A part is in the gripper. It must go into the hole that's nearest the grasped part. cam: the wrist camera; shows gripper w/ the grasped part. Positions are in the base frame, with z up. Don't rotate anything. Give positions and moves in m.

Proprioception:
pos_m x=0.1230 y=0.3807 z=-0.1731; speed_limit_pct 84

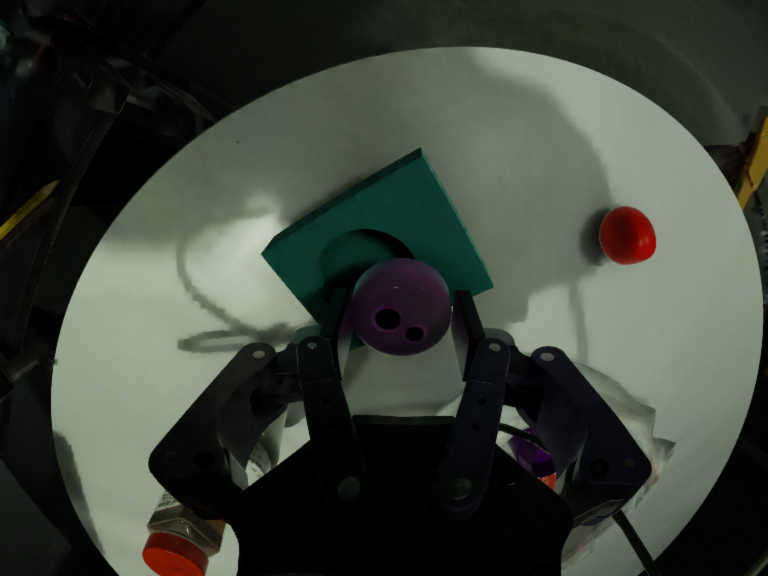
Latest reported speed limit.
84%
